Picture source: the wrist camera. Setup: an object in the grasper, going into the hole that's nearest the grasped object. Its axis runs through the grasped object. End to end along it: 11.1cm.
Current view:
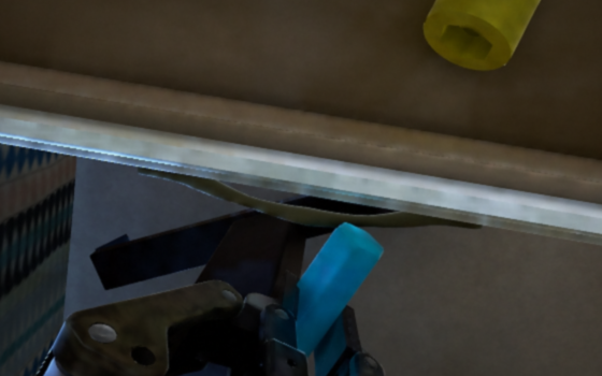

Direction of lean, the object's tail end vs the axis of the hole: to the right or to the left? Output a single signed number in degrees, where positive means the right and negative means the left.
-7
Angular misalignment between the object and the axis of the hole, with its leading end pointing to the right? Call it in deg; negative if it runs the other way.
+7
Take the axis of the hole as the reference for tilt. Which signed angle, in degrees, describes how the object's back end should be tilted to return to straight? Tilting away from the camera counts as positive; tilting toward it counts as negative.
-24°
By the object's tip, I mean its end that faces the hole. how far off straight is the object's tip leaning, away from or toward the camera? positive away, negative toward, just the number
-24°
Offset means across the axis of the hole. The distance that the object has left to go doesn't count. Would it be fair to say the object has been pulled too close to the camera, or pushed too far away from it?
pulled
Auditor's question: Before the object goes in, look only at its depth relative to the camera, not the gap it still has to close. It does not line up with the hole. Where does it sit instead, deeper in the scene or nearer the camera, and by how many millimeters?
Nearer the camera, 2.6 mm
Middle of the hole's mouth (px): (465, 42)
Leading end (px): (362, 236)
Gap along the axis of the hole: 91.3 mm
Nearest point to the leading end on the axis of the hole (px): (362, 237)
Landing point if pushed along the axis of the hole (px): (466, 39)
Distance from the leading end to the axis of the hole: 2.6 mm
